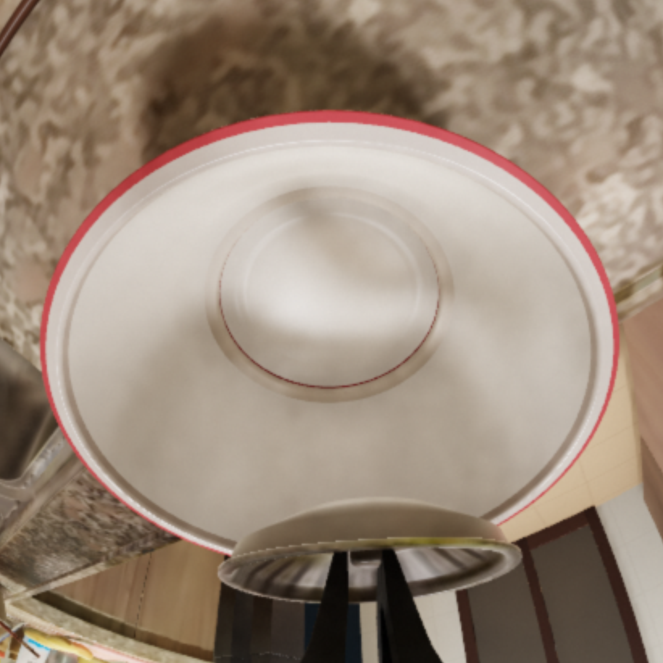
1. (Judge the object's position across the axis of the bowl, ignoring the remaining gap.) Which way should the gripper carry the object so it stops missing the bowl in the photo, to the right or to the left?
It should carry it to the left.
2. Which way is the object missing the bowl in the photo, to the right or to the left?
It's missing it to the right.
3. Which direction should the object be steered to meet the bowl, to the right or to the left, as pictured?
It should be steered to the left.
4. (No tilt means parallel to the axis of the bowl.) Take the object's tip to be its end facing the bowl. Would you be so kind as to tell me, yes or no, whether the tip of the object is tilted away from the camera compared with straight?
No
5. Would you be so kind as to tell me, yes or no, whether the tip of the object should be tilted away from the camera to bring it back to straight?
Yes
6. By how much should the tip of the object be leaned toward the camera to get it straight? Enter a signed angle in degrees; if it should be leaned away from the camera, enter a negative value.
-10°
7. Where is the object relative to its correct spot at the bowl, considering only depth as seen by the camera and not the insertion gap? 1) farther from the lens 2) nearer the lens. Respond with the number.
1
